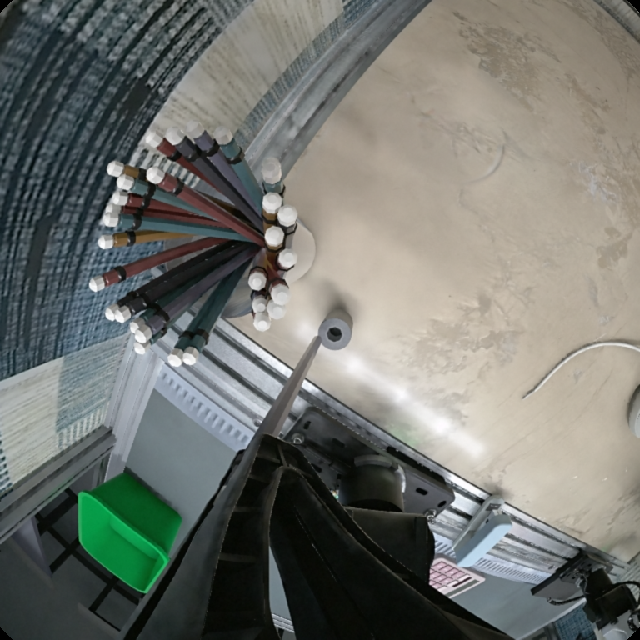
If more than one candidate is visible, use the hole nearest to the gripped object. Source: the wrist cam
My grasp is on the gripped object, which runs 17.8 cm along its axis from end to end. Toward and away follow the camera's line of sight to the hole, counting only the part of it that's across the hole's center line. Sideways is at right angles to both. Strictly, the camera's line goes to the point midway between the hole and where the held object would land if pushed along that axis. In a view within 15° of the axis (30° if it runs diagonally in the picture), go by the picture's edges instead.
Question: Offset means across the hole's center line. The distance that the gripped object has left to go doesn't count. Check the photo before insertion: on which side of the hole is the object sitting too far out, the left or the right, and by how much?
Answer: The left, 10.0 mm

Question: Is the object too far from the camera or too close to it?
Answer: Too far from the camera, by 5.1 mm.

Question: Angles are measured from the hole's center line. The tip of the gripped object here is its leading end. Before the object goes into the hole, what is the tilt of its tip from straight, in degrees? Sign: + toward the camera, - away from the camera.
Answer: -4°

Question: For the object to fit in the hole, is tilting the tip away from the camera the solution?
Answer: No
